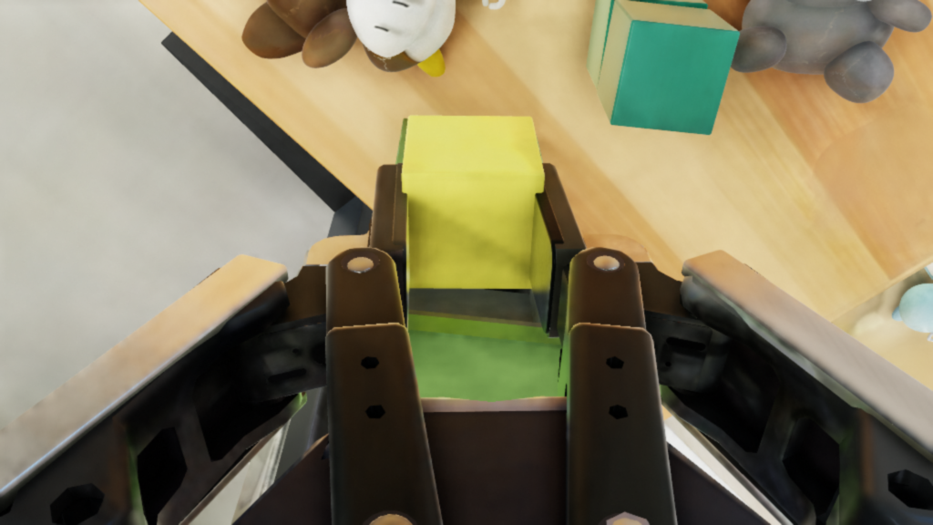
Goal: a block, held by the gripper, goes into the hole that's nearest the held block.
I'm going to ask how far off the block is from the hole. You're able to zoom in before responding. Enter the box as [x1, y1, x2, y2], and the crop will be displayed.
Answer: [260, 90, 600, 430]
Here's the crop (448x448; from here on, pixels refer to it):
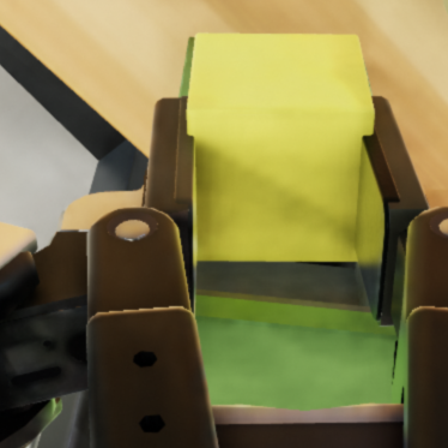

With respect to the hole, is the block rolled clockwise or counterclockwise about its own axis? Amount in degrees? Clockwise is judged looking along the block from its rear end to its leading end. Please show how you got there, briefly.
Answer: Across its leading end, its midline runs from [195, 214] to [354, 215]
Matched to the hole, that would run from [195, 213] to [354, 215]
So it's rolled about 1° counterclockwise
Answer: 1 degree counterclockwise

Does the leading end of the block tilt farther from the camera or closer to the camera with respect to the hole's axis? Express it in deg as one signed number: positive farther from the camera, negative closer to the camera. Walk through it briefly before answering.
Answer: If it were straight, the block would be seen about 59° from end-on
It's seen about 55° from end-on
Its rear end leans 59 - 55 = 4° closer to the camera, so its leading end points farther from the camera
Answer: +4

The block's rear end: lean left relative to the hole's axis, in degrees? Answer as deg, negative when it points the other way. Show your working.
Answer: Leading end at [275, 214]
20 mm back along its center line: [277, 118]
If it were straight, that would be at [291, 116]
The difference has a component of 12.7 px left
At about 5.83 px/mm, that's 12.7 / 5.83 = 2.2 mm
Its rear end leans asin(2.2 / 20) = 6° that way, so its leading end points right
Answer: +6

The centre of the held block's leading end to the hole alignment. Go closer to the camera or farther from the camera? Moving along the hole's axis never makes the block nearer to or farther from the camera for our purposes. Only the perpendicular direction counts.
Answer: Farther

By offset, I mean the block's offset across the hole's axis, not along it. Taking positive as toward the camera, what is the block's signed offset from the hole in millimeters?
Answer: +3.0 mm

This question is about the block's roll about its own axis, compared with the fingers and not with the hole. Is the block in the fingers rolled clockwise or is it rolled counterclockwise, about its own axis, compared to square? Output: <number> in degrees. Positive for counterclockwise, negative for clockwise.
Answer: 0
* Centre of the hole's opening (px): [287, 245]
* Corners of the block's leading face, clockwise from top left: [199, 172], [348, 173], [361, 263], [191, 262]
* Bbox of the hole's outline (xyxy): [192, 190, 385, 308]
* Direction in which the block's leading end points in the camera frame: [-0.02, 0.81, 0.58]
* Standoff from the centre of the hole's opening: 8.1 mm
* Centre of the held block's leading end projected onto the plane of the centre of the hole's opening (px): [269, 251]
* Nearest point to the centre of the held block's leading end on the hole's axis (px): [293, 209]
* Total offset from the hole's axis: 4.4 mm
